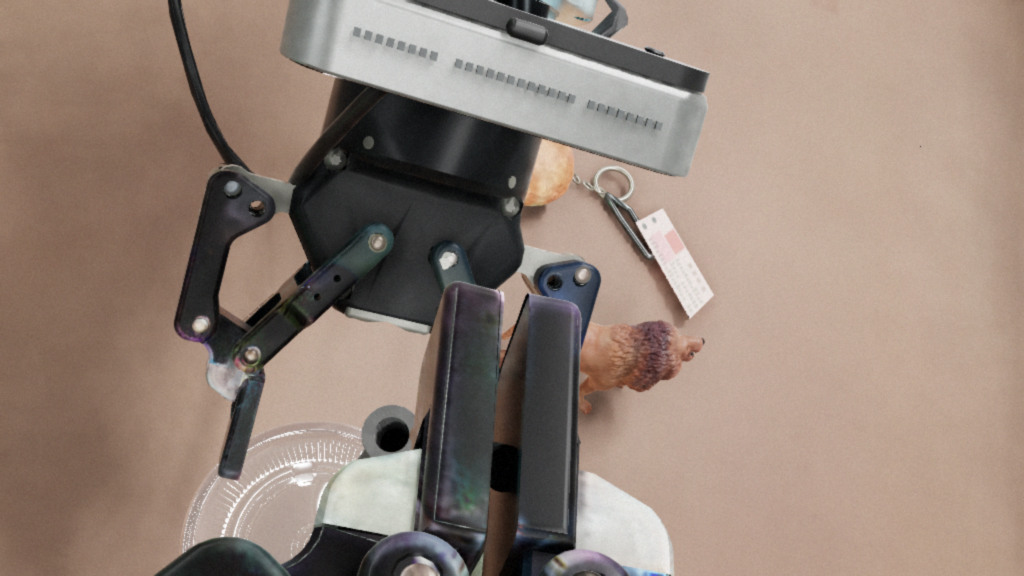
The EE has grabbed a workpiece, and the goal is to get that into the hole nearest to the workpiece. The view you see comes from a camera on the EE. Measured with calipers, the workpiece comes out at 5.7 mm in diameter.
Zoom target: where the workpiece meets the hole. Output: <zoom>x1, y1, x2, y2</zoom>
<zoom>350, 370, 490, 510</zoom>
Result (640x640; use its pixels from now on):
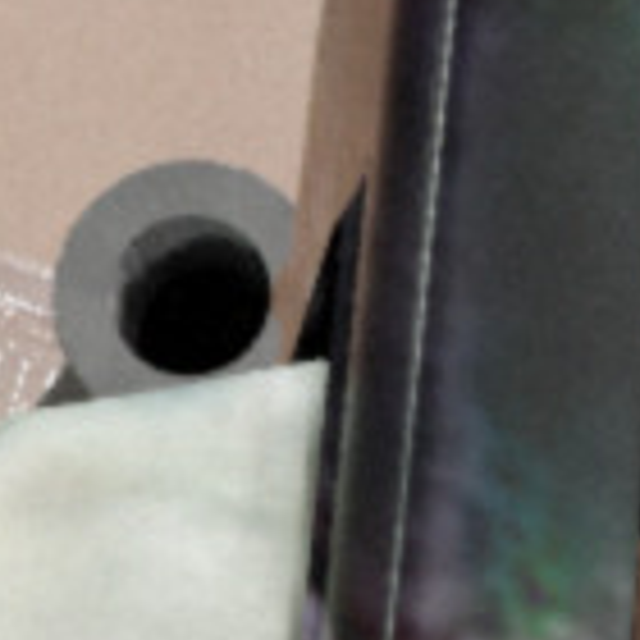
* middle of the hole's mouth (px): [190, 295]
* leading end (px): [318, 298]
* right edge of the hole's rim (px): [271, 295]
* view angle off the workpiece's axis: 3 degrees
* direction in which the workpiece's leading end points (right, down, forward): [-0.14, 0.11, 0.98]
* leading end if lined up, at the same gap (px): [167, 246]
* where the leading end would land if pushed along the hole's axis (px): [328, 342]

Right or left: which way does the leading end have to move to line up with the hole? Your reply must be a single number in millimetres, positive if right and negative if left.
-9.4

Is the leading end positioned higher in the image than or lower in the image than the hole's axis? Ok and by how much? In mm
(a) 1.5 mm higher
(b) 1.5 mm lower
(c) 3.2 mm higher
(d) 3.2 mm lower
d

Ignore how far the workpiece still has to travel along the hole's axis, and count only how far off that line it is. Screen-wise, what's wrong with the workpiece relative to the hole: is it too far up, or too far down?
It's too far down on the screen.
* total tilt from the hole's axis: 8 degrees
